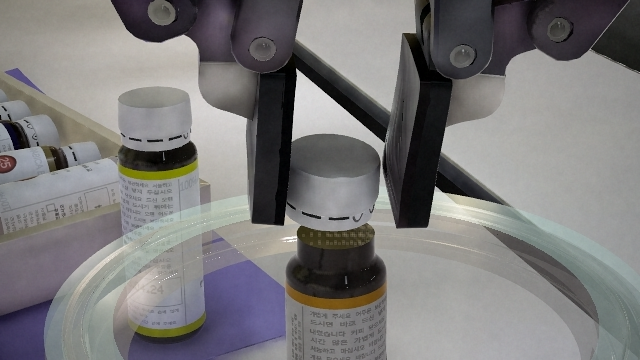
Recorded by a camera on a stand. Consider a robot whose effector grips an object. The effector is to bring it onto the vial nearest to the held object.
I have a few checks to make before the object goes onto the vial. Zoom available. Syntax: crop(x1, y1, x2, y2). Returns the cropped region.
crop(220, 140, 410, 330)
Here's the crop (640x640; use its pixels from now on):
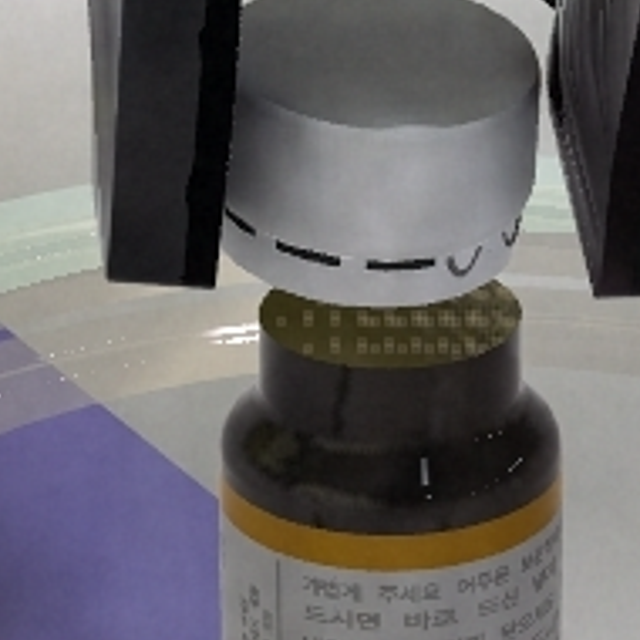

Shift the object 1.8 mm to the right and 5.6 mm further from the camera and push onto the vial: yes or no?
No. Tilt the object's upper end 5 degrees to the left and 7 degrees further from the camera, pivoting on its lower end. Then make that move, and push it straight on.

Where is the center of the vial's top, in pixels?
(389, 311)

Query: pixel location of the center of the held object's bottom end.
(363, 226)

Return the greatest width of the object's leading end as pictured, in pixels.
308 px

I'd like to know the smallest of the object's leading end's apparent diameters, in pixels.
156 px

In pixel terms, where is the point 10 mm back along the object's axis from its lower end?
(375, 96)

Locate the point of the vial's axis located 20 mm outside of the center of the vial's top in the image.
(389, 40)

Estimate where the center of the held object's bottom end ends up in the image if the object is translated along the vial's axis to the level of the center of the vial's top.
(363, 346)

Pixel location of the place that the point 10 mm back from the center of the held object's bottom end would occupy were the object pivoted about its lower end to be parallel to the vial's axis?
(362, 87)
